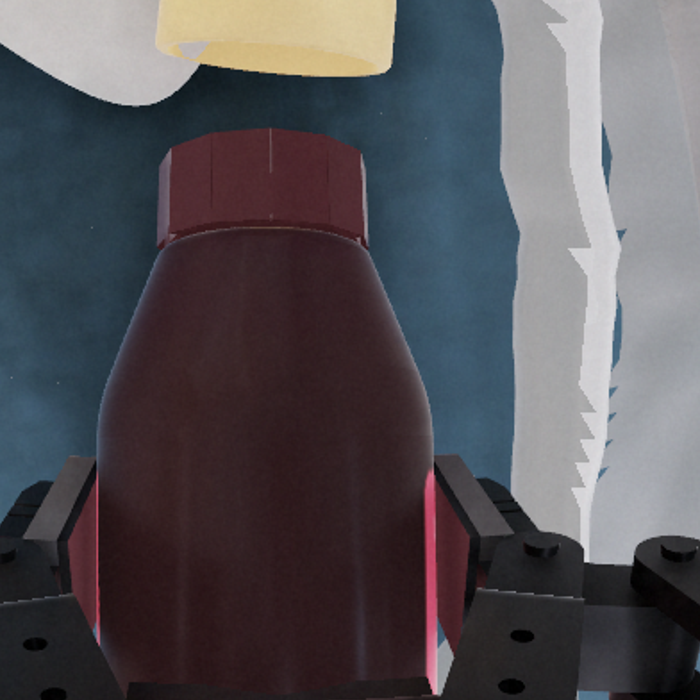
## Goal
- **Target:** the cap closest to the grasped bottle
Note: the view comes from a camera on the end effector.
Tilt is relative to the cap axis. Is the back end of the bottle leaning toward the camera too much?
Yes
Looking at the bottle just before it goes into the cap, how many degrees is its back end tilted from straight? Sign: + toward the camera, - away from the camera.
+20°
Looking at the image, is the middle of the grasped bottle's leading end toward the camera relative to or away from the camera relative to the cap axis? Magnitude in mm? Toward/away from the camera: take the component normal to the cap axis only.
Unclear from this view: somewhere between 3.0 mm toward and 8.0 mm away. A closer look or another angle would help.
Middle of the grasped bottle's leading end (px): [263, 167]
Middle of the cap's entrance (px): [272, 59]
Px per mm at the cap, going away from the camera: 0.7
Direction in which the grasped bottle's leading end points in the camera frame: [-0.01, -0.96, 0.29]
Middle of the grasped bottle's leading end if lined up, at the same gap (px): [262, 167]
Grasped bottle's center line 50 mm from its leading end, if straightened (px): [239, 434]
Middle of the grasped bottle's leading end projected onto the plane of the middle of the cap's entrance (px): [273, 59]
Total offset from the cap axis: 0.6 mm
